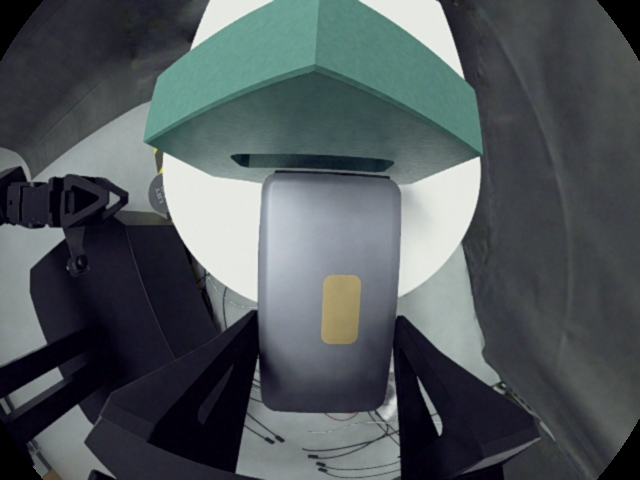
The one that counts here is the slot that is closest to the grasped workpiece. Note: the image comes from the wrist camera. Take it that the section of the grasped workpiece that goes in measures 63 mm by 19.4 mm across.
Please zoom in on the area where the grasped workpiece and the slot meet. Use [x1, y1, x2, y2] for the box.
[150, 70, 500, 420]
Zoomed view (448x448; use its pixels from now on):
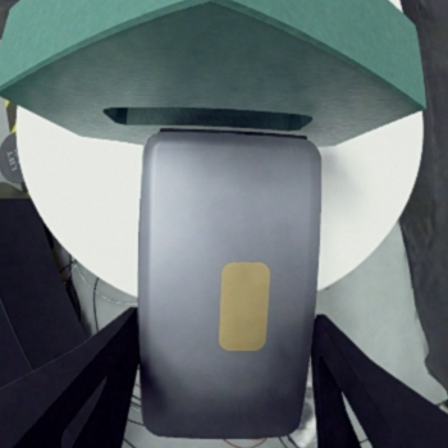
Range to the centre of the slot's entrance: 11.0 cm
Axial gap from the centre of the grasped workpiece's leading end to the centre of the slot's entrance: 4 mm

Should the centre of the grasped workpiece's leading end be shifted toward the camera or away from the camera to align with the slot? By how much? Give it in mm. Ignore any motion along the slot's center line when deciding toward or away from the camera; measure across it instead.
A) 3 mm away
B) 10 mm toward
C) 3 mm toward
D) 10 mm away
B

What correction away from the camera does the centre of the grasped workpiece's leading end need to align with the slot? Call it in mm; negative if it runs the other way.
-10
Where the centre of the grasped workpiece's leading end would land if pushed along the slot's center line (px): (233, 126)

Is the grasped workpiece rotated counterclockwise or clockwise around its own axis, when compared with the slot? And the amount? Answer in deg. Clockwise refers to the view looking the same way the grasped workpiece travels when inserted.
0.1 deg counterclockwise
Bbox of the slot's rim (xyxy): [97, 108, 318, 132]
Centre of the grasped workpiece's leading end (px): (233, 135)

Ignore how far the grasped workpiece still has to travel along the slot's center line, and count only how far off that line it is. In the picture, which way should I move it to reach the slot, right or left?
left

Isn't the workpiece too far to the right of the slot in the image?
Yes
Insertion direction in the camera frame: [0.04, -1.00, -0.05]

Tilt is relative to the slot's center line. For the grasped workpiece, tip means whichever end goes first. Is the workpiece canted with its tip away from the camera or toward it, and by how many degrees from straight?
Tip away from the camera, 3.6°

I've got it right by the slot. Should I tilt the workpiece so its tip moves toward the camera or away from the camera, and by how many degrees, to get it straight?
Tip toward the camera, 3.6°
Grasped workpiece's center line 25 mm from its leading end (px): (231, 203)
